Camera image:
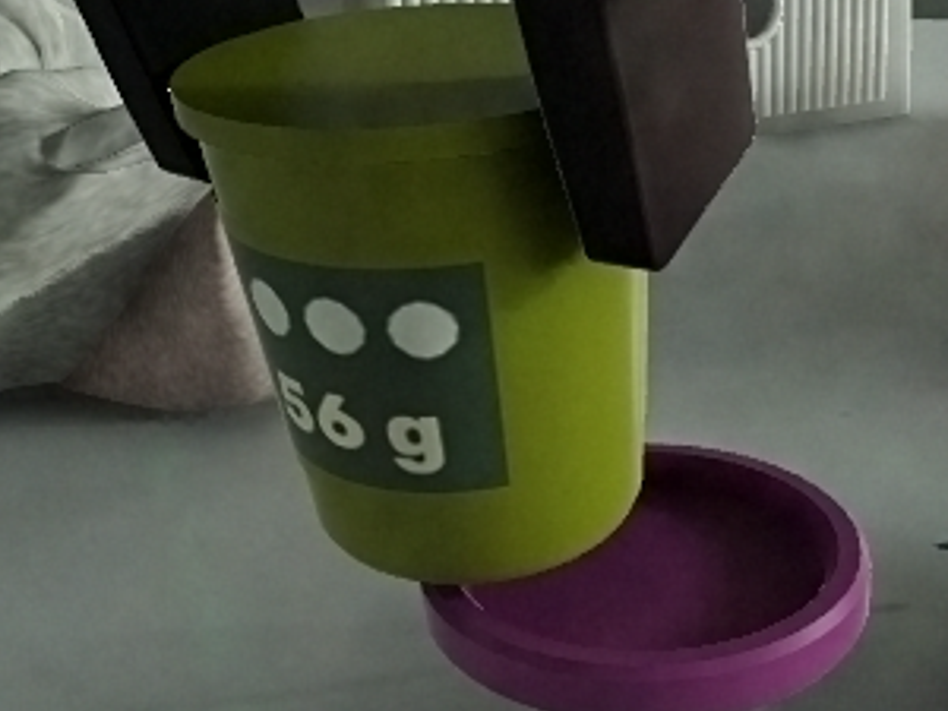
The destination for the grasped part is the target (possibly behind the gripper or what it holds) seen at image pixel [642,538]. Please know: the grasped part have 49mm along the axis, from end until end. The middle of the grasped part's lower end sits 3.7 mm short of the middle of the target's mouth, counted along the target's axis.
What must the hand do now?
Swing the grasped part's upper end 5° further from the camera, pivoting on its lower end. Shift the grasped part 18 mm to the right and 6 mm nearer to the camera. Then slide it straight in.
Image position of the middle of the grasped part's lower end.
(481, 489)
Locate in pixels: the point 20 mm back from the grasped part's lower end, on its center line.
(463, 331)
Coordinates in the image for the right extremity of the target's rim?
(832, 529)
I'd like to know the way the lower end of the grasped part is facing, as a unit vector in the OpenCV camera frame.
[0.04, 0.87, 0.48]
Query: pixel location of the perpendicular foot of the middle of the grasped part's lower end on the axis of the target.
(642, 509)
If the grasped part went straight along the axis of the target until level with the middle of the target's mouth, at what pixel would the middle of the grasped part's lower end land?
(482, 517)
